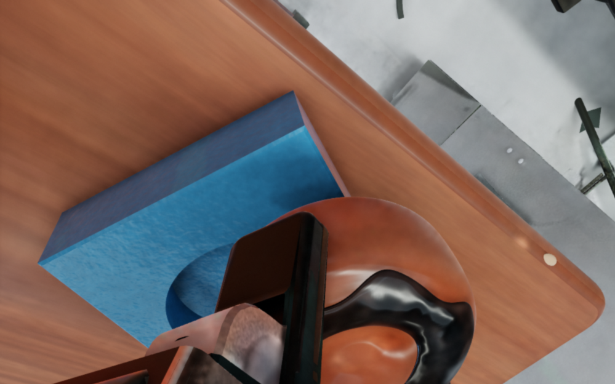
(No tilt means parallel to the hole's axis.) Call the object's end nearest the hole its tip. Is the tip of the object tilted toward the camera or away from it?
away
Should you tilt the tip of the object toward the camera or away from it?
toward
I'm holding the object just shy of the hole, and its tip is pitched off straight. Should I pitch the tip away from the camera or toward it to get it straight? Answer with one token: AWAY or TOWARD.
TOWARD
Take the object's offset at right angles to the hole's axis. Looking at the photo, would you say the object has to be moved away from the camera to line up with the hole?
Yes
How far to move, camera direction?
31 mm away from the camera.
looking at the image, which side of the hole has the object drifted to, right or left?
right
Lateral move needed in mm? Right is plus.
-25 mm
